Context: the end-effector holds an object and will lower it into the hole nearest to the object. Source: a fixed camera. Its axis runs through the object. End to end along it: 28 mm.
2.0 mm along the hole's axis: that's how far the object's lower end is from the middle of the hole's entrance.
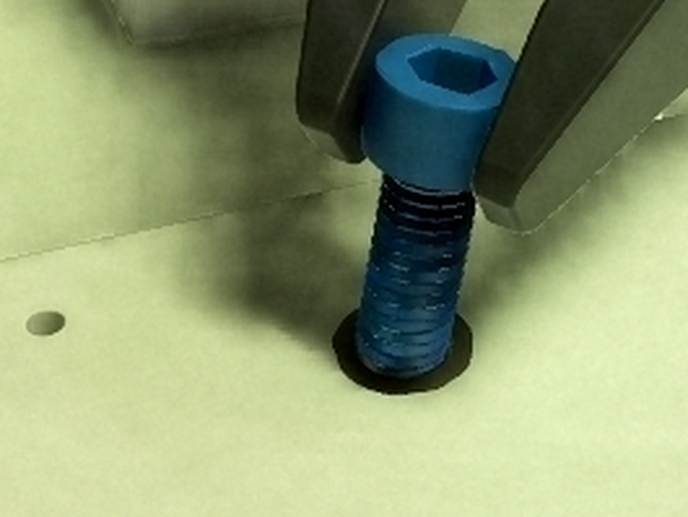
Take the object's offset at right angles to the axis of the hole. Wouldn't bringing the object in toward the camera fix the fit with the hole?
No
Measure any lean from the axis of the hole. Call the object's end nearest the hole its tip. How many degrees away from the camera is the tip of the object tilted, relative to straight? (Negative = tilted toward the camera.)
-7°
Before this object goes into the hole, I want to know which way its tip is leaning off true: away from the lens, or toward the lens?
Toward the lens
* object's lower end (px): [400, 347]
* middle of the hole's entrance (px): [404, 343]
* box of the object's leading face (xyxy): [353, 319, 447, 376]
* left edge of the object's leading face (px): [353, 341]
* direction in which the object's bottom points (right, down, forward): [-0.21, 0.87, 0.44]
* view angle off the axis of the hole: 47°
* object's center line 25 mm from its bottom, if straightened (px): [405, 119]
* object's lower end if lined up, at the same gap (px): [404, 327]
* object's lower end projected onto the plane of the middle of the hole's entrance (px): [400, 363]
